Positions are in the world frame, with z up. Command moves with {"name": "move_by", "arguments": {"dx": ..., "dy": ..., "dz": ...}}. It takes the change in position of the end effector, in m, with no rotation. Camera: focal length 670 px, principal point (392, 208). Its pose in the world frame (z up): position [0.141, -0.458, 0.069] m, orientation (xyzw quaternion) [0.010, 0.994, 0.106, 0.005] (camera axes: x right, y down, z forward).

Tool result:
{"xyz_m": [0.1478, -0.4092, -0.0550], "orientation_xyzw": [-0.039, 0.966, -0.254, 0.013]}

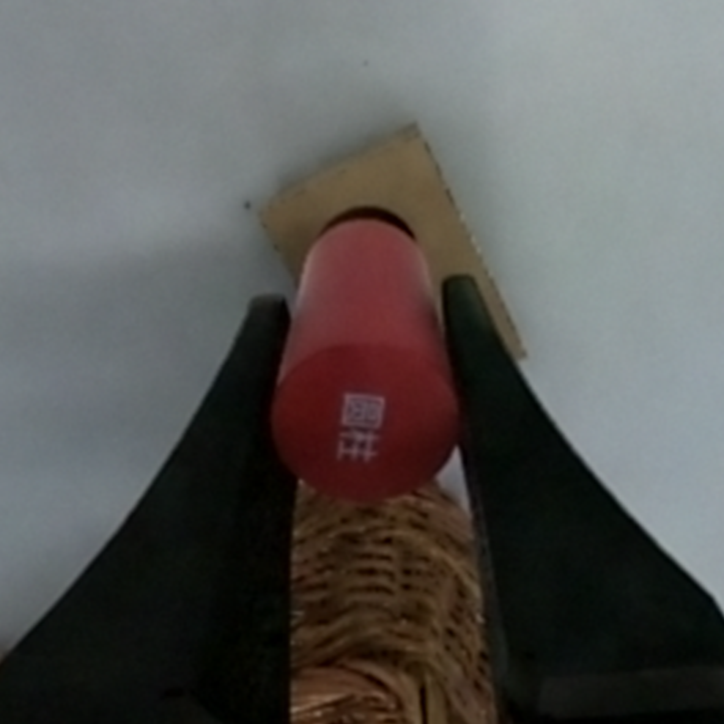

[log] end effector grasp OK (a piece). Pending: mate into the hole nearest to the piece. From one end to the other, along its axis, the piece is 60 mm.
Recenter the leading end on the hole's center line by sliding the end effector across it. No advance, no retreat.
{"name": "move_by", "arguments": {"dx": 0.0017, "dy": 0.0054, "dz": 0.0000}}
